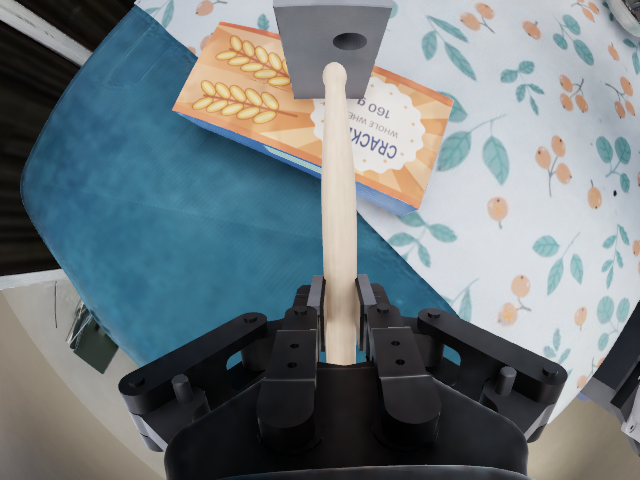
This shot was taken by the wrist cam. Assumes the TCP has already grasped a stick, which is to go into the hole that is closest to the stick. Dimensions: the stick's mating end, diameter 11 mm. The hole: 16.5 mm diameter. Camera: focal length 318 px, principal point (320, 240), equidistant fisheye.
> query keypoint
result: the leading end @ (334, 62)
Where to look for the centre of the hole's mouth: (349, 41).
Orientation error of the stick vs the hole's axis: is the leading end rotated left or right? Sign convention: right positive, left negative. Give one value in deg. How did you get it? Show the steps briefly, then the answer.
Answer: Leading end at (334, 62)
50 mm back along its center line: (337, 166)
If it were straight, that would be at (336, 164)
The difference has a component of 1.1 px right
At about 2.26 px/mm, that's 1.1 / 2.26 = 0.5 mm
Its rear end leans asin(0.5 / 50) = 1° that way, so its leading end points left
So: -1
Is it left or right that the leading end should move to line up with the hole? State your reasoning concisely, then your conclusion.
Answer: Leading end at (334, 62), hole at (349, 41)
Gap along the axis ≈ 12.1 mm
Pushed straight in, it lands at (333, 42)
Its miss has a component of 16.5 px left
Scale that way ≈ 2.1 px/mm
Offset = 16.5 / 2.1 = 7.9 mm
So: right
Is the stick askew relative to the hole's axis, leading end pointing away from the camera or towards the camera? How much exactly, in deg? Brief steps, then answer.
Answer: If it were straight, the stick would be seen about 61° from end-on
It's seen about 70° from end-on
Its rear end leans 70 - 61 = 9° away from the camera, so its leading end points towards the camera
So: towards, 9 degrees
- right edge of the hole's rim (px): (367, 41)
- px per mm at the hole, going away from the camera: 1.1
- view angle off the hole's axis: 57 degrees
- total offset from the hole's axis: 7.9 mm
